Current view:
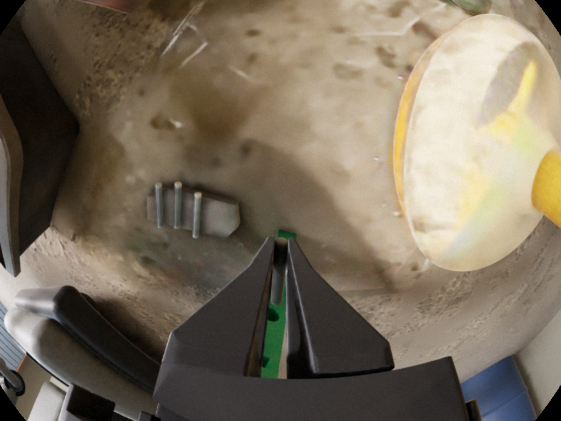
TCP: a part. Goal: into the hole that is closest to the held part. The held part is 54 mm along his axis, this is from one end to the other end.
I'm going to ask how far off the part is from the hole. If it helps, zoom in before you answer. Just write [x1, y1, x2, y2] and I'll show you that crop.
[230, 250, 330, 350]
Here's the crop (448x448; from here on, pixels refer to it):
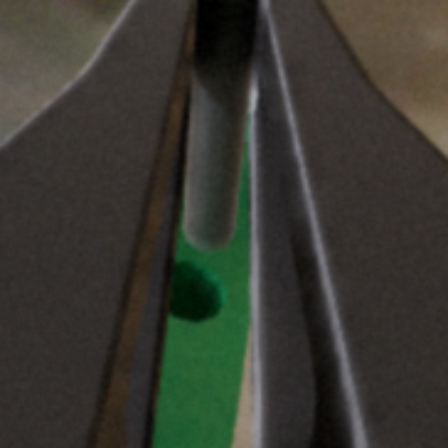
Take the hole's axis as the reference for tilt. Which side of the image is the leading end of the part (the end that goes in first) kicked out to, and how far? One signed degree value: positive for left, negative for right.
-9.0°
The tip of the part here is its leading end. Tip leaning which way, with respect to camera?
Away from the camera.
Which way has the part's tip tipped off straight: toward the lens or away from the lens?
Away from the lens, by 5.9°.
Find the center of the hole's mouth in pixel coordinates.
(190,290)
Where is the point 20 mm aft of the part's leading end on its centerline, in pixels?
(215,153)
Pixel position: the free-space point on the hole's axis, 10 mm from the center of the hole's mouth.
(204,255)
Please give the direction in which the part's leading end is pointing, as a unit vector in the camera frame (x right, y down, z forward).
[-0.06, 0.84, 0.55]
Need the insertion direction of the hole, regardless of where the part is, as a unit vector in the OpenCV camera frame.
[-0.24, 0.84, 0.49]
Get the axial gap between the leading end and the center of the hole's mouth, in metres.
0.0152
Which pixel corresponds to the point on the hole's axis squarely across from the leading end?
(212,236)
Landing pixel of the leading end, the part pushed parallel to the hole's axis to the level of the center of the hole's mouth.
(186,291)
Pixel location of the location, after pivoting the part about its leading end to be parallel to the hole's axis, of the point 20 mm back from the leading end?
(242,149)
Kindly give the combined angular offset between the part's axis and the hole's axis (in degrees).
10.8
